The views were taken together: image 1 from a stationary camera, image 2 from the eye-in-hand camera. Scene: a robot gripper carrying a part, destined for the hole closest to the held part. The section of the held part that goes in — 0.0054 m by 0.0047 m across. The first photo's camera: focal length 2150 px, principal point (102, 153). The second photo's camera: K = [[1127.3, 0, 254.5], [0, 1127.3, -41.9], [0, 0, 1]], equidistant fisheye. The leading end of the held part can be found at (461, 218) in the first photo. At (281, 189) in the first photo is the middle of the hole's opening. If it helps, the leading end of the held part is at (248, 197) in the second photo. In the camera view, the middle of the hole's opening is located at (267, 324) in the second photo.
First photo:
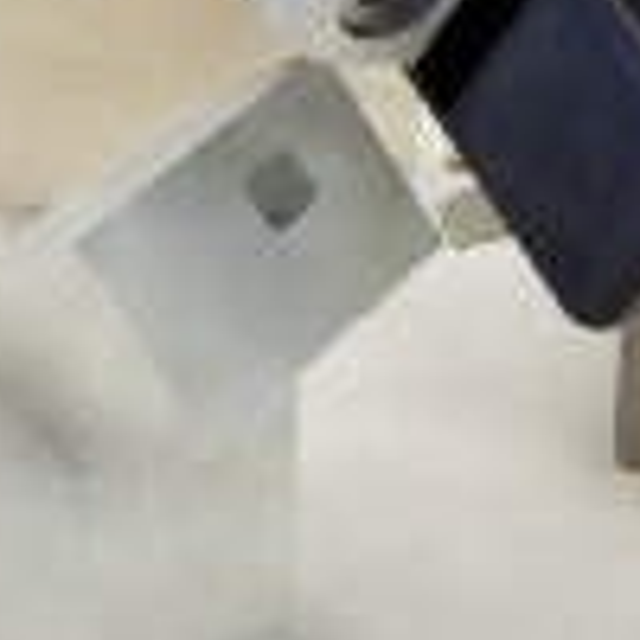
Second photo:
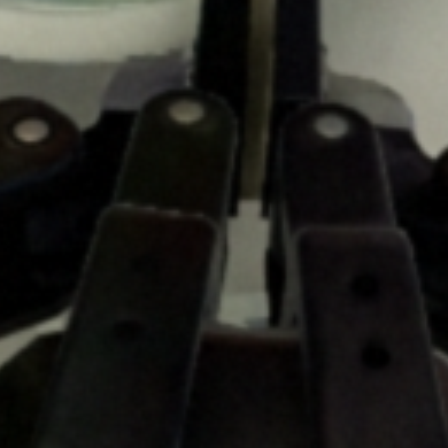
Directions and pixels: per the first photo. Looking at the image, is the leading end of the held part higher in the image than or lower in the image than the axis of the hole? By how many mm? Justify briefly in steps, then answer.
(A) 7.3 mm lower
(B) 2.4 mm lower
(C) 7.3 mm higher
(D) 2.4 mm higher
Leading end at (461, 218), hole at (281, 189)
Gap along the axis ≈ 18.4 mm
Pushed straight in, it lands at (337, 254)
Its miss has a component of 78.4 px toward the bottom of the picture
Scale that way ≈ 10.79 px/mm
Offset = 78.4 / 10.79 = 7.3 mm
Final answer: A
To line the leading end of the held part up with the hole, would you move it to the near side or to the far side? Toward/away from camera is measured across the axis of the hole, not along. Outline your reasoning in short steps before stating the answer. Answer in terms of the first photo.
The first photo: leading end at (461, 218), hole at (281, 189)
The second photo: leading end at (248, 197), hole at (267, 324)
Let g be the gap along the axis, d the offset away from the first photo's camera, and s the offset downward in the first photo
s ≈ 7.3 mm
In the first photo it looks 13.8 mm out along the axis: 0.59 g + 0.81 d - 0.02 s = 13.8
In the second photo it looks 19.5 mm out along the axis: 0.94 g - 0.05 d + 0.34 s = 19.5
Solving: g = 18.3 mm, d = 3.9 mm
Final answer: Near side
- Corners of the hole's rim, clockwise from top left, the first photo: (239, 181), (287, 142), (322, 197), (275, 236)
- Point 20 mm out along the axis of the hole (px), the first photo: (413, 144)
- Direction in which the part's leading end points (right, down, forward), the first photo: [-0.49, 0.19, 0.85]
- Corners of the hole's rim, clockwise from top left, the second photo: (239, 319), (279, 316), (296, 330), (255, 333)
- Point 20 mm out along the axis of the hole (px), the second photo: (279, 200)
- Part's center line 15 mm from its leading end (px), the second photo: (256, 103)
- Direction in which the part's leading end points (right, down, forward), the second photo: [-0.08, 1.00, 0.01]
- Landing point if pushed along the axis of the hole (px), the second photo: (238, 308)
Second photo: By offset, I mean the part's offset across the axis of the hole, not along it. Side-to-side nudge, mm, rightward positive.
4.8 mm
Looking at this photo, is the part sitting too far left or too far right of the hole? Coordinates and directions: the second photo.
It's sitting too far left.
